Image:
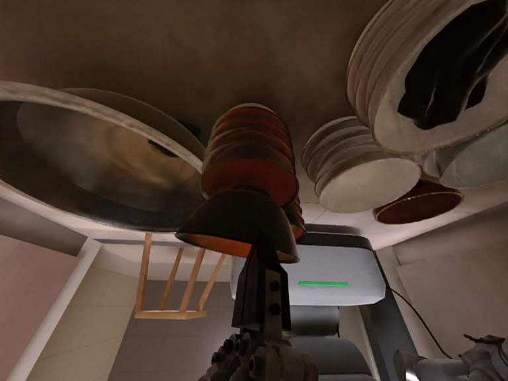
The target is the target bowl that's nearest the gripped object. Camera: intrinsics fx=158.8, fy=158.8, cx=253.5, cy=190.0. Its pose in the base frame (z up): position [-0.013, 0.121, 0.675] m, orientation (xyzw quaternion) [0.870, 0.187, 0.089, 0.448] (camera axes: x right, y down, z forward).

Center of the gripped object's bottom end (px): (250,195)
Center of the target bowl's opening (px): (249,193)
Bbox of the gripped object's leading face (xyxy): [230, 184, 271, 205]
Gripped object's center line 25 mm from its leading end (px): (246,214)
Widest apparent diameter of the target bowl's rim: 95 px
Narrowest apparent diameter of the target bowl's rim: 56 px
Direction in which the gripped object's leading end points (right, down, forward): [0.19, -0.85, 0.49]
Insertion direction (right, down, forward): [0.01, -0.81, 0.58]
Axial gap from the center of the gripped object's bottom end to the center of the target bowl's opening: 7.5 mm
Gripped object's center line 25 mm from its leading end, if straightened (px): (250,214)
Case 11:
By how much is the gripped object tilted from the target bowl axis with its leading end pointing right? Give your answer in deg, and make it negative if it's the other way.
10
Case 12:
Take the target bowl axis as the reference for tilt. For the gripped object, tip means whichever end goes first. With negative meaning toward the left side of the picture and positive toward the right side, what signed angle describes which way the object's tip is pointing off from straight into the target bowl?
+10°
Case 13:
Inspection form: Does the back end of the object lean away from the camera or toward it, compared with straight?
The back end leans 6° away from the camera.
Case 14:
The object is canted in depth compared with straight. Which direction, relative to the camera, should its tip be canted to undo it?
Away from the camera
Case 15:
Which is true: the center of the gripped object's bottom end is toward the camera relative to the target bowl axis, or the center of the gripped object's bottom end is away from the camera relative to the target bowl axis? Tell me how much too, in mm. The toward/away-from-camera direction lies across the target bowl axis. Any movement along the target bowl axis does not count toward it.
Can't tell exactly from this view: probably between 10.0 mm toward and 0.0 mm. I'd look again from closer, or from another side.
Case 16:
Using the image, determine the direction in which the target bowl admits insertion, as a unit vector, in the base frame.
[0.00, 0.00, -1.00]
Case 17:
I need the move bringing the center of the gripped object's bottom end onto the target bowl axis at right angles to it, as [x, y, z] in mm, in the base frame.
[0.5, -5.6, 0.0]
